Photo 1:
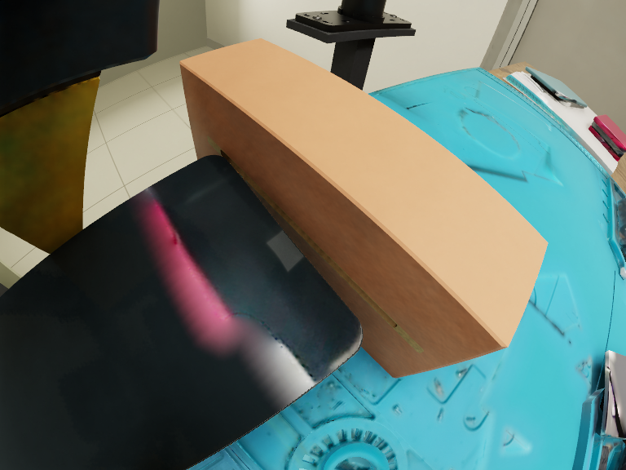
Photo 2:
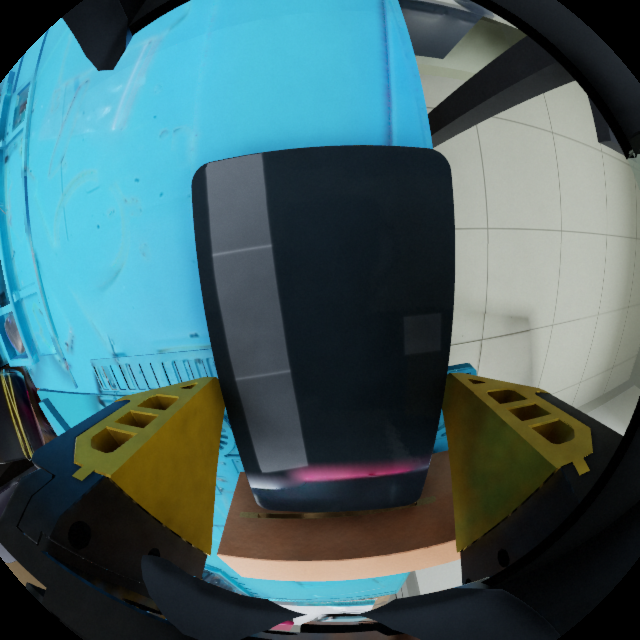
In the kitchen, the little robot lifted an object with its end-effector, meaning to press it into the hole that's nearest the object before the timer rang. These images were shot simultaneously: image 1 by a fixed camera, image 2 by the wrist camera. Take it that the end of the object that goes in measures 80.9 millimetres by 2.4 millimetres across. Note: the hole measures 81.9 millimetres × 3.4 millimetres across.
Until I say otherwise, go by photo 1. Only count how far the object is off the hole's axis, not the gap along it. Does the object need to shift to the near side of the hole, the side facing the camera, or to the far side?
near
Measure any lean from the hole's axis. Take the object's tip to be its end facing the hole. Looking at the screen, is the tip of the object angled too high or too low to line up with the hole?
Too low
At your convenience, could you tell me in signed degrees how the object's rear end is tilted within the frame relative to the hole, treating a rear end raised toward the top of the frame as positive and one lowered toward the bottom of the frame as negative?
+2.2°
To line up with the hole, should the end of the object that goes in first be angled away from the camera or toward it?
away
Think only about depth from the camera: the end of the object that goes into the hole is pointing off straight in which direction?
Toward the camera
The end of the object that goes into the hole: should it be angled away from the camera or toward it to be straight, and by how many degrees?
Away from the camera, 5.2°
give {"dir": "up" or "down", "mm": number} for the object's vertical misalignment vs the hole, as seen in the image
{"dir": "up", "mm": 1}
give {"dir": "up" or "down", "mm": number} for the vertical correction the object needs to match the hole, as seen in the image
{"dir": "down", "mm": 1}
